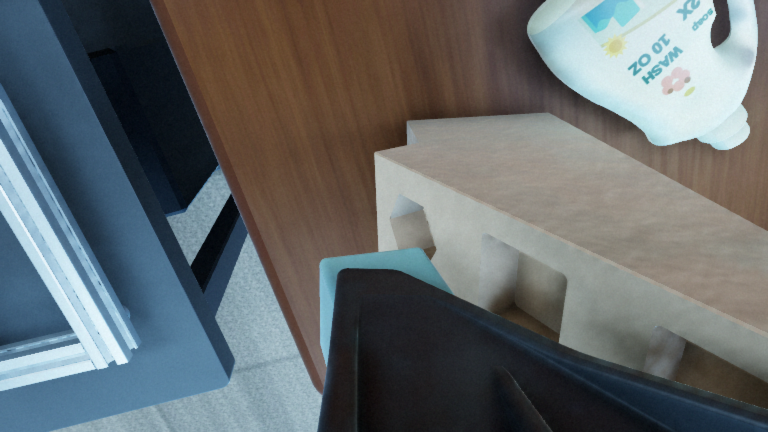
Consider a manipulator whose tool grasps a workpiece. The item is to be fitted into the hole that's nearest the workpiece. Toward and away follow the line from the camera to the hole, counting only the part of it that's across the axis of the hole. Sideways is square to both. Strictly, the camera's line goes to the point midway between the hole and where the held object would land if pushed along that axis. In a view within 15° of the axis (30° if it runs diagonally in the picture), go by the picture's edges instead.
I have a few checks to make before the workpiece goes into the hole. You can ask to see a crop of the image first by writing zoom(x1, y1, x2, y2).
zoom(320, 62, 690, 432)
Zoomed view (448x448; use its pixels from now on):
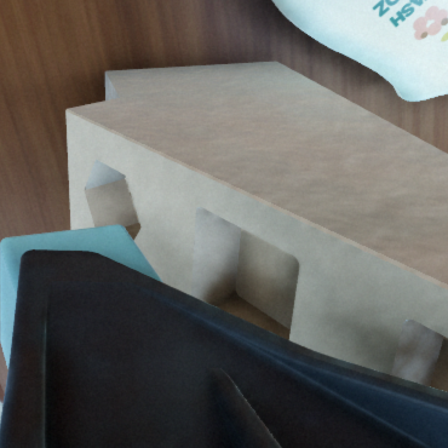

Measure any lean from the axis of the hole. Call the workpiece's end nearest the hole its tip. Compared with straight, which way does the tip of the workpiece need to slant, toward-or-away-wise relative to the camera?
Away from the camera

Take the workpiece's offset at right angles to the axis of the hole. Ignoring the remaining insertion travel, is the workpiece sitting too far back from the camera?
No.

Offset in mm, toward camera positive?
3 mm

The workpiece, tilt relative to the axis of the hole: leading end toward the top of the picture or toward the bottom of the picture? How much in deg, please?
Down, 12°

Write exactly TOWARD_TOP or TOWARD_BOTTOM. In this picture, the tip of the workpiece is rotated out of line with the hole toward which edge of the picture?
TOWARD_BOTTOM

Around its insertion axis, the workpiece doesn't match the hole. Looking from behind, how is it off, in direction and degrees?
Clockwise by 5°

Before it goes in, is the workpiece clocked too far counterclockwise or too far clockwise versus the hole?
clockwise
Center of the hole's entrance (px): [237, 290]
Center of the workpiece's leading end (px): [140, 311]
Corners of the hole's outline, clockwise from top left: [196, 204], [300, 259], [282, 383], [190, 313]
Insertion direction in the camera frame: [0.86, -0.24, 0.46]
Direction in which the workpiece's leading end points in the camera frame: [0.95, -0.09, 0.29]
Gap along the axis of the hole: 24 mm
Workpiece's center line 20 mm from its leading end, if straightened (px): [40, 353]
